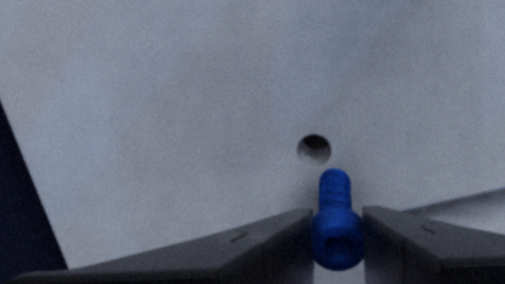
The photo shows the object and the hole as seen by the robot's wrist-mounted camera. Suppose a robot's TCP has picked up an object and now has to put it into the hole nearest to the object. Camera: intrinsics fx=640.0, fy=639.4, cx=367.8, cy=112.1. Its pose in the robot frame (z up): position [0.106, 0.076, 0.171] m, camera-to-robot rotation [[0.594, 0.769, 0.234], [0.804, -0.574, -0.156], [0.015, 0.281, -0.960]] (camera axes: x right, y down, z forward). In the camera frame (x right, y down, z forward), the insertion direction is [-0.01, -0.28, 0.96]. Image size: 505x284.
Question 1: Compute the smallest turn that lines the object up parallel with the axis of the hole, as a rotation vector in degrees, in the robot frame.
[-3, -10, 0]
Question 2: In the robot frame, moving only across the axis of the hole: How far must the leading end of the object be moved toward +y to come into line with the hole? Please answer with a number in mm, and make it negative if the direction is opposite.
-1.6
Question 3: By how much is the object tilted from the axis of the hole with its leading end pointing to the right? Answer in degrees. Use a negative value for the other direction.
-5
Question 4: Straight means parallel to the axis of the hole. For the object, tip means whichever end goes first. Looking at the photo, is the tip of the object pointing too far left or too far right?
It's pointing too far left.
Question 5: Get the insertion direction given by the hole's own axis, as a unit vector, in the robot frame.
[0.00, 0.00, -1.00]
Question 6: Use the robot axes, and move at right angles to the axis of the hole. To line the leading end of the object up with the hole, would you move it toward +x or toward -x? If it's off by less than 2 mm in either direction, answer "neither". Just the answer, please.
-x
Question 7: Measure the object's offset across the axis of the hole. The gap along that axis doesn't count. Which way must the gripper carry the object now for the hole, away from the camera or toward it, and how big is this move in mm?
Toward the camera, 4.2 mm.
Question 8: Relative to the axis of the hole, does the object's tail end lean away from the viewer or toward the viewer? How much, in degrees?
away, 9 degrees
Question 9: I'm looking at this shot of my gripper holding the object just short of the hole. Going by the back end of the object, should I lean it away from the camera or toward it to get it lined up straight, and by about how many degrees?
Toward the camera, 9°
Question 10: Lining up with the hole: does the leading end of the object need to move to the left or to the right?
left
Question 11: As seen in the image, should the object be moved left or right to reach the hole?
Left
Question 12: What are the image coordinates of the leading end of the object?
(334, 181)
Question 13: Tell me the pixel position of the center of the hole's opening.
(313, 151)
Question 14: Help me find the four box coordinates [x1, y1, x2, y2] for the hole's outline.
[297, 134, 330, 167]
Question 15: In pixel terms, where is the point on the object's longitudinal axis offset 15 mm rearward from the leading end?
(336, 215)
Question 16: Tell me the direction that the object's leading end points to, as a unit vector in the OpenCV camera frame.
[-0.08, -0.44, 0.89]
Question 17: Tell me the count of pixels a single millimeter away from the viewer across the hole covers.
3.5
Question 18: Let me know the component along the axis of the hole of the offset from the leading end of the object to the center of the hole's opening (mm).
8.4 mm
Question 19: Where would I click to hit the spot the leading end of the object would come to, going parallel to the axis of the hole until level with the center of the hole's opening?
(335, 169)
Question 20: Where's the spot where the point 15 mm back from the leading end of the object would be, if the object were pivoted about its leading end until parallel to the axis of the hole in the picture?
(332, 205)
